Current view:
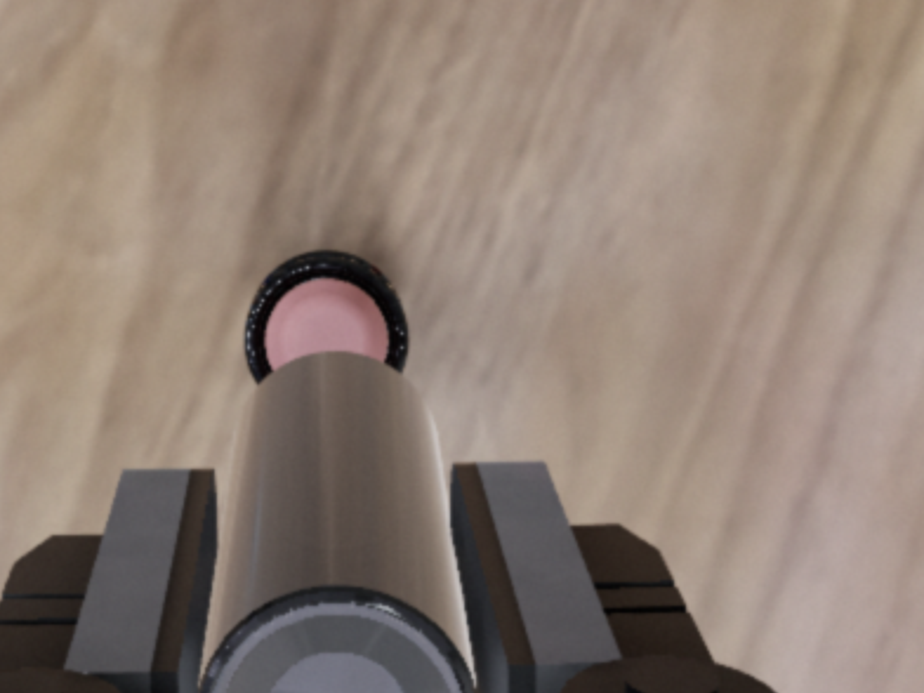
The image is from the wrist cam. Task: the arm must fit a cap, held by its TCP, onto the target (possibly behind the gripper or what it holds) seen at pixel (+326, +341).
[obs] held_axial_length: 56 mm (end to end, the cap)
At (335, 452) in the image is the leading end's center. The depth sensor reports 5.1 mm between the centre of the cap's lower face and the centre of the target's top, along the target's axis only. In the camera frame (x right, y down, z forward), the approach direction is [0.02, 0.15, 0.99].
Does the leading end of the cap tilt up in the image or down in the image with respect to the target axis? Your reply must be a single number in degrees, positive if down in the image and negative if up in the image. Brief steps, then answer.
Leading end at (335, 452)
30 mm back along its center line: (337, 575)
If it were straight, that would be at (337, 484)
The difference has a component of 92.8 px down in the image
At about 13.63 px/mm, that's 92.8 / 13.63 = 6.8 mm
Its back end leans asin(6.8 / 30) = 13° that way, so its leading end points up in the image
Answer: -13

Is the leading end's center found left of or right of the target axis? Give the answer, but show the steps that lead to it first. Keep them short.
Leading end at (335, 452), target at (326, 341)
Gap along the axis ≈ 5.1 mm
Pushed straight on, it lands at (335, 447)
Its miss has a component of 8.8 px right
Scale that way ≈ 10.78 px/mm
Offset = 8.8 / 10.78 = 0.8 mm
Answer: Right

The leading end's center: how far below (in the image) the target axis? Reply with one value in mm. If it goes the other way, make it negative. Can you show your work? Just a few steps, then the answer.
Leading end at (335, 452), target at (326, 341)
Gap along the axis ≈ 5.1 mm
Pushed straight on, it lands at (335, 447)
Its miss has a component of 106.2 px down in the image
Scale that way ≈ 10.98 px/mm
Offset = 106.2 / 10.98 = 9.7 mm
Answer: 9.7
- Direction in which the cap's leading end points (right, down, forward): [0.02, -0.08, 1.00]
